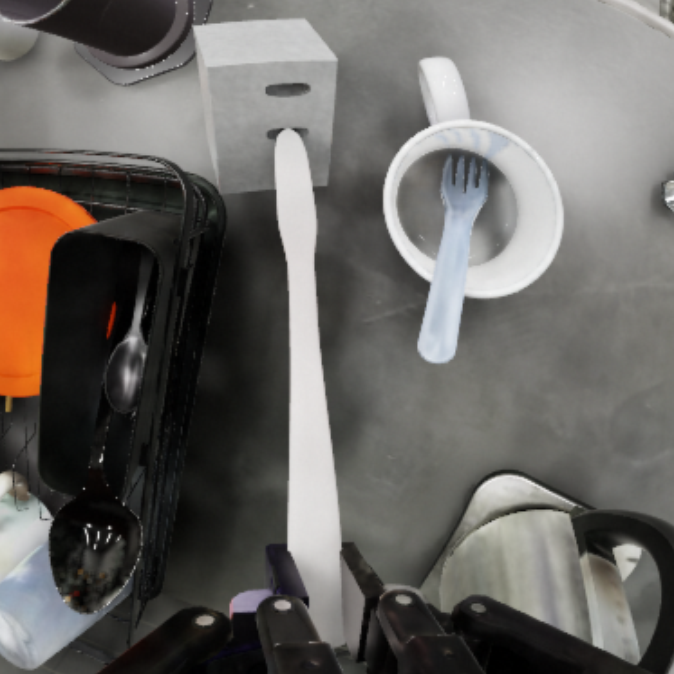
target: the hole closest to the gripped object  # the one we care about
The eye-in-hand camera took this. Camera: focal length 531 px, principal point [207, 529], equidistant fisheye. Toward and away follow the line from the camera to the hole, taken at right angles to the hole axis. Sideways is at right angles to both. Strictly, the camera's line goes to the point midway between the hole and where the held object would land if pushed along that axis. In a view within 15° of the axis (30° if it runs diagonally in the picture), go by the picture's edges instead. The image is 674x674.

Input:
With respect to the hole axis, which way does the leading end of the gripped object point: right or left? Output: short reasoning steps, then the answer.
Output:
Leading end at [288, 130]
50 mm back along its center line: [296, 201]
If it were straight, that would be at [314, 191]
The difference has a component of 20.5 px left
At about 2.48 px/mm, that's 20.5 / 2.48 = 8.3 mm
Its tail end leans asin(8.3 / 50) = 10° that way, so its leading end points right
Answer: Right
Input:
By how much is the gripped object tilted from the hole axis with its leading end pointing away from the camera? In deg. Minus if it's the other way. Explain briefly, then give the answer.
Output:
If it were straight, the gripped object would be seen about 33° from end-on
It's seen about 37° from end-on
Its tail end leans 37 - 33 = 4° away from the camera, so its leading end points towards the camera
Answer: -4
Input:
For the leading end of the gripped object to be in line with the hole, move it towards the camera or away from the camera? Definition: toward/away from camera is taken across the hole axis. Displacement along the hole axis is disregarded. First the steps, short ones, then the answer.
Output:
Leading end at [288, 130], hole at [287, 134]
Gap along the axis ≈ 2.7 mm
Pushed straight in, it lands at [286, 127]
Its miss has a component of 6.7 px towards the camera
Scale that way ≈ 1.72 px/mm
Offset = 6.7 / 1.72 = 3.9 mm
Answer: Away
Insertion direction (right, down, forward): [-0.11, -0.95, 0.29]
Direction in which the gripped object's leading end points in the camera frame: [0.02, -0.98, 0.17]
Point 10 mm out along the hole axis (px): [292, 144]
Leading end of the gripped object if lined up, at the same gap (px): [288, 136]
